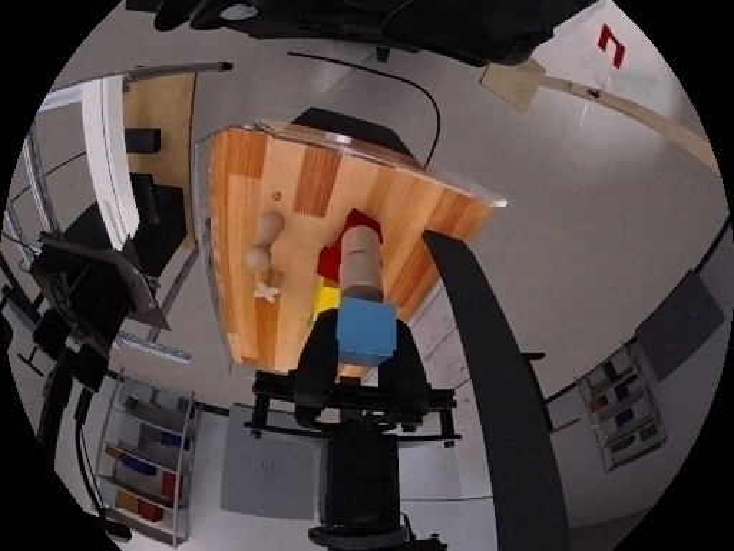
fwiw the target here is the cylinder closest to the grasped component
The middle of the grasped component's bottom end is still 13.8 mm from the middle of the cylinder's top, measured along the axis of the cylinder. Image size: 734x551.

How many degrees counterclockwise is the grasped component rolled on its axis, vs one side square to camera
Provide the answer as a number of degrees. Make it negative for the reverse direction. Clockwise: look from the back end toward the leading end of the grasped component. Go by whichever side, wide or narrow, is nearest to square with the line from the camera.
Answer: -12
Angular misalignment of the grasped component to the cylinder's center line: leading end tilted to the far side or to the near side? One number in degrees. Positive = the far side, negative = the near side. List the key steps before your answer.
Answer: If it were straight, the grasped component would be seen about 52° from end-on
It's seen about 65° from end-on
Its back end leans 65 - 52 = 13° to the far side, so its leading end points to the near side
=> -13
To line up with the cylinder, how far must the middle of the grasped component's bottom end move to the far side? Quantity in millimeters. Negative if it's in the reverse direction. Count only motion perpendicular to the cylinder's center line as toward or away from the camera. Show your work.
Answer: Leading end at (362, 311), cylinder at (362, 299)
Gap along the axis ≈ 13.8 mm
Pushed straight on, it lands at (361, 293)
Its miss has a component of 5.8 px to the near side
Scale that way ≈ 1.06 px/mm
Offset = 5.8 / 1.06 = 5.5 mm
=> 5.5
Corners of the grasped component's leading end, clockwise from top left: (341, 295), (395, 304), (380, 324), (333, 317)
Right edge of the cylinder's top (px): (384, 298)
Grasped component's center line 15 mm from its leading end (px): (361, 336)
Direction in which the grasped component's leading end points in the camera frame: [0.05, -0.83, 0.55]
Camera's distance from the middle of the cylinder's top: 15.9 cm
